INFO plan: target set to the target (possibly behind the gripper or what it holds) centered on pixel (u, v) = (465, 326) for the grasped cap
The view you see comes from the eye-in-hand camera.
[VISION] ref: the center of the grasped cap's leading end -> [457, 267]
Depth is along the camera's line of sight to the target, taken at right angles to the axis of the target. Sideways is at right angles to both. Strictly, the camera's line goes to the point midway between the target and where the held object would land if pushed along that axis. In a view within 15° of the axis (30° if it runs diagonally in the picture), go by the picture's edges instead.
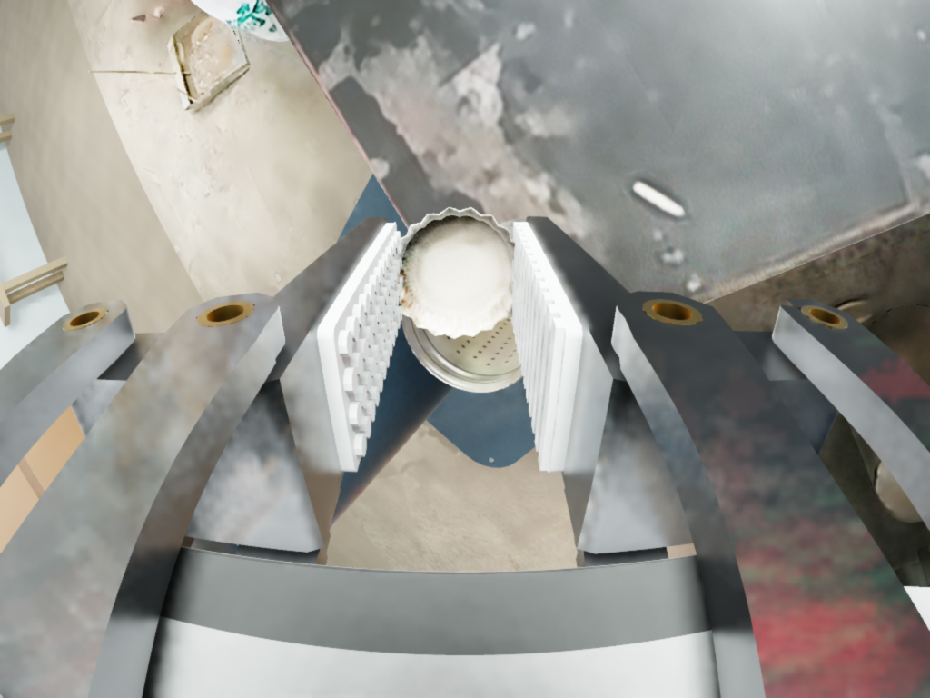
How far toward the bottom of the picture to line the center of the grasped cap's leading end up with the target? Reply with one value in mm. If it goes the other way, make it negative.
+12

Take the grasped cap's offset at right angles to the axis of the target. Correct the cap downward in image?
Yes

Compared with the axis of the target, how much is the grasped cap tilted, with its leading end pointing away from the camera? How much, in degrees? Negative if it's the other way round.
+17

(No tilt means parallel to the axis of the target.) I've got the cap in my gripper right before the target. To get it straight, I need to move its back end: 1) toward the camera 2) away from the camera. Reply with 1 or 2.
2

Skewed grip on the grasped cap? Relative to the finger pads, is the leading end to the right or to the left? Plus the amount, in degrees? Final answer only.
0 degrees

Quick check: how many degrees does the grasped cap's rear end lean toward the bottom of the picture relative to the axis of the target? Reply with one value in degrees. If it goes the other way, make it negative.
+18

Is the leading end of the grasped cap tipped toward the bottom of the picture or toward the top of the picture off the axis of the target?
up

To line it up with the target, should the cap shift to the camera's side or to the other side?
the other side

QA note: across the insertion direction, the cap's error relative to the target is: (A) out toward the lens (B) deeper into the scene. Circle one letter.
A

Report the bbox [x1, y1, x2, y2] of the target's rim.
[402, 255, 536, 390]

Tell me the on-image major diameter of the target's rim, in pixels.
146

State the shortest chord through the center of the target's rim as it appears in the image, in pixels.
122

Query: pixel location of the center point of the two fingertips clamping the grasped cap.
[456, 272]

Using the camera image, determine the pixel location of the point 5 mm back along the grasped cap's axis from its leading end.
[456, 275]

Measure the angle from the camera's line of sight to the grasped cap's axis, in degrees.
19

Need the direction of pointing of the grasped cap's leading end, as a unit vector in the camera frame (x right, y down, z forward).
[0.00, -0.49, 0.87]

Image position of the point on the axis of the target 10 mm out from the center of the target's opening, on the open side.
[448, 343]

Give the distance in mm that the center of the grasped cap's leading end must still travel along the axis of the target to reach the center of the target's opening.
8 mm

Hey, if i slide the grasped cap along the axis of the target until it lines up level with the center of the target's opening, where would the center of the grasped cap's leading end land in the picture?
[470, 258]

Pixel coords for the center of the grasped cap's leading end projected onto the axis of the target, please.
[452, 339]
